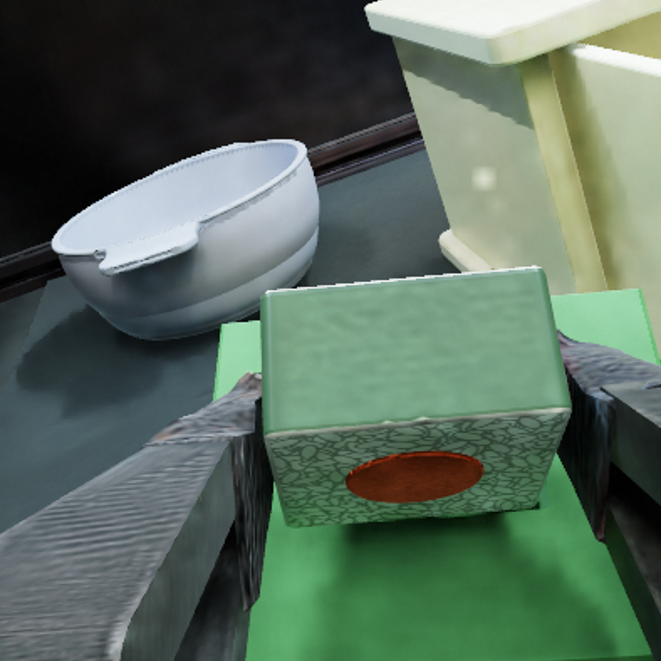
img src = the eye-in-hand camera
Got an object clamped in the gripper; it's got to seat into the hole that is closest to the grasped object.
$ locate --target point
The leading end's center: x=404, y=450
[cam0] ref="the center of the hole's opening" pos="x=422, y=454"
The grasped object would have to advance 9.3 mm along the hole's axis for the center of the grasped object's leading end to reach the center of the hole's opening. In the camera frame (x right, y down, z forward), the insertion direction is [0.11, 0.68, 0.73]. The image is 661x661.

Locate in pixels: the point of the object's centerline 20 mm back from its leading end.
x=404, y=399

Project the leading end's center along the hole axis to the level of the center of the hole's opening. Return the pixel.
x=410, y=481

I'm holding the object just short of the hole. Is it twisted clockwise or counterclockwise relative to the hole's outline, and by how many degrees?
Counterclockwise, 3 degrees.

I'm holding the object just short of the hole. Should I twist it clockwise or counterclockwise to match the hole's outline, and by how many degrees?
Clockwise, 3 degrees.

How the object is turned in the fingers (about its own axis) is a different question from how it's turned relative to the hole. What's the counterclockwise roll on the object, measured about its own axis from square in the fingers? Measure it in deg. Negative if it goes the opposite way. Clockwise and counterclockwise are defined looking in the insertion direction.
-1

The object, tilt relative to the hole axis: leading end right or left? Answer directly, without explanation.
left

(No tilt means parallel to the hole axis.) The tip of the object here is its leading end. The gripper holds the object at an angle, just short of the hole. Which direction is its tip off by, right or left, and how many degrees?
Left, 4 degrees

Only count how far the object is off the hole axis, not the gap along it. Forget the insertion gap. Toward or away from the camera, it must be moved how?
Away from the camera

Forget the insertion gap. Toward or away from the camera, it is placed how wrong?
Too much toward the camera

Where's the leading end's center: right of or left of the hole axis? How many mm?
2.7 mm left

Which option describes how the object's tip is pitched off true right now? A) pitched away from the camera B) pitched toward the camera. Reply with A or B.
A
